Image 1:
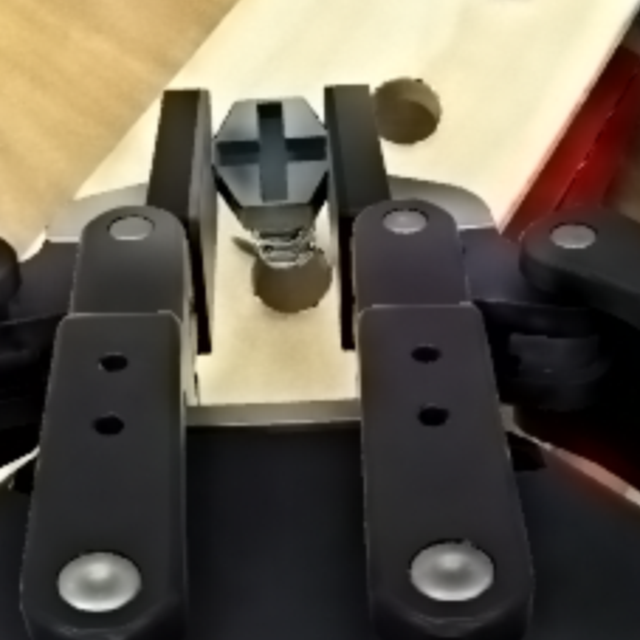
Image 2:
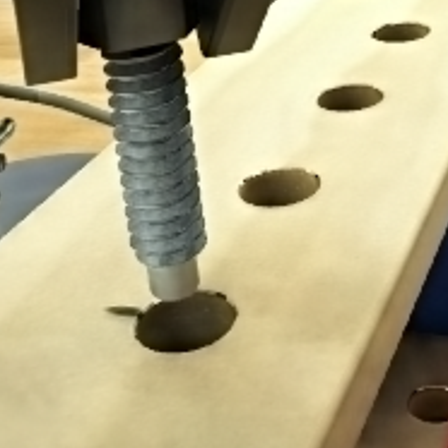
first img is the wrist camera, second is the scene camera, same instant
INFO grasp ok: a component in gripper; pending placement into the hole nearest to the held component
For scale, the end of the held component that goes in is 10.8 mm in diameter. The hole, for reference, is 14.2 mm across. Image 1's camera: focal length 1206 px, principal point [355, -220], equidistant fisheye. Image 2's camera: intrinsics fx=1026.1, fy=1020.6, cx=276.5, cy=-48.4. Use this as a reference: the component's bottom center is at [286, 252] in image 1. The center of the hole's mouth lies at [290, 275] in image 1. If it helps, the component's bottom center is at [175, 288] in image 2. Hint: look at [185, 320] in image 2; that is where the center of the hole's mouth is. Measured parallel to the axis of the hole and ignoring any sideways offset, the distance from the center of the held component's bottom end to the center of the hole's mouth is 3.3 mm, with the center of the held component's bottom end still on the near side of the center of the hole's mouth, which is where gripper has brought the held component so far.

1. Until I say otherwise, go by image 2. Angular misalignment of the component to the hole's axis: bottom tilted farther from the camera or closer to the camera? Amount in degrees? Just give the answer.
1° farther

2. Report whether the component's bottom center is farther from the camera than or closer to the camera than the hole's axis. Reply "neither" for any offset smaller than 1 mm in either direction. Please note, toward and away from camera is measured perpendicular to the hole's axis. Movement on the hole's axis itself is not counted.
Farther

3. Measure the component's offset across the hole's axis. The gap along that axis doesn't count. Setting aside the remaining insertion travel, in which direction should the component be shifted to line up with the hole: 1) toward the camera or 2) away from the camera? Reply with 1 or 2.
1
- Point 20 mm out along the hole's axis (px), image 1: [284, 241]
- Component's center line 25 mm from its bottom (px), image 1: [280, 209]
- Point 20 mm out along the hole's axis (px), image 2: [165, 195]
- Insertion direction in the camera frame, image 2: [0.11, 0.96, 0.25]
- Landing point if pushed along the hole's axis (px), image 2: [178, 307]
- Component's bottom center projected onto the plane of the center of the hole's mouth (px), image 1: [287, 257]
